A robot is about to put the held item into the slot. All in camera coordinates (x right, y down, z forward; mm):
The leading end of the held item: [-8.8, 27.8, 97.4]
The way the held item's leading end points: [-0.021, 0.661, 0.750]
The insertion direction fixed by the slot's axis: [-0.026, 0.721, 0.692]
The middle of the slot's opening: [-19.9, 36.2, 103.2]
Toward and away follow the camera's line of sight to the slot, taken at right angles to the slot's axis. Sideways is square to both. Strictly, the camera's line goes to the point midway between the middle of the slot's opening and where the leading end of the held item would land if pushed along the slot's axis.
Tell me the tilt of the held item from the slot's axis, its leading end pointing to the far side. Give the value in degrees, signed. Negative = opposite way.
5
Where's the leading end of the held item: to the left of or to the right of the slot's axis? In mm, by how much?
11 mm right
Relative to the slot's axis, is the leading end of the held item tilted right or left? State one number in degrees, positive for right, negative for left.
1
